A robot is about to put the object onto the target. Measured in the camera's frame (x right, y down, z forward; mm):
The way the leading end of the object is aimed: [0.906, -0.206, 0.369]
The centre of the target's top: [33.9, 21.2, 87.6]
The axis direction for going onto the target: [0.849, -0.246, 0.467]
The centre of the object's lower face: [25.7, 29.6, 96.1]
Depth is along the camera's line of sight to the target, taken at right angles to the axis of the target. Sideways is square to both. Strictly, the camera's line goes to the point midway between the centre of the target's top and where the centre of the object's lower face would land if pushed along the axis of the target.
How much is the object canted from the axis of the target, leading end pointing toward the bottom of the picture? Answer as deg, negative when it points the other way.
5

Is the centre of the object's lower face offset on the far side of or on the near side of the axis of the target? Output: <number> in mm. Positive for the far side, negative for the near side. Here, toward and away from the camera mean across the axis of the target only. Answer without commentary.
13.6

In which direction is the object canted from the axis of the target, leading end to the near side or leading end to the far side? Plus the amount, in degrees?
near side, 4°
